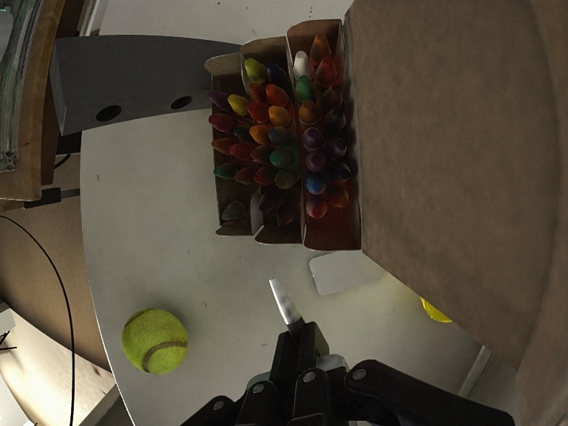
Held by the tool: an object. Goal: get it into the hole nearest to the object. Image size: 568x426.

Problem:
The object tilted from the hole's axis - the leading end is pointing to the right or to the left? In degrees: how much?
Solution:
0°

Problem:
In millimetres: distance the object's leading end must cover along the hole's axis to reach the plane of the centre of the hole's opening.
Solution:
100.2 mm

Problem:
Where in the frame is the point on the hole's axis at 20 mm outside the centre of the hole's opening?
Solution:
(195, 134)

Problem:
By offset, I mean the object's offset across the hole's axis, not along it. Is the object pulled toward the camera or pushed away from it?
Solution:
pulled

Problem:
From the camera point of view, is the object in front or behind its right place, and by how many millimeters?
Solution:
In front, 9.9 mm

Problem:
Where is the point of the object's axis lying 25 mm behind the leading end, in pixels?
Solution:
(293, 319)

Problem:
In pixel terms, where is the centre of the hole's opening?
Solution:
(181, 102)

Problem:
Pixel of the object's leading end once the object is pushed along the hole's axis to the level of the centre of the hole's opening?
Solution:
(184, 92)

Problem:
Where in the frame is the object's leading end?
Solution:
(271, 278)

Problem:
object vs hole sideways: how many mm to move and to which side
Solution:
3.1 mm, left

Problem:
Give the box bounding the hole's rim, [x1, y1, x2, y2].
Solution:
[170, 96, 192, 109]

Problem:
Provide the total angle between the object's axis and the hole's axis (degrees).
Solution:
0°
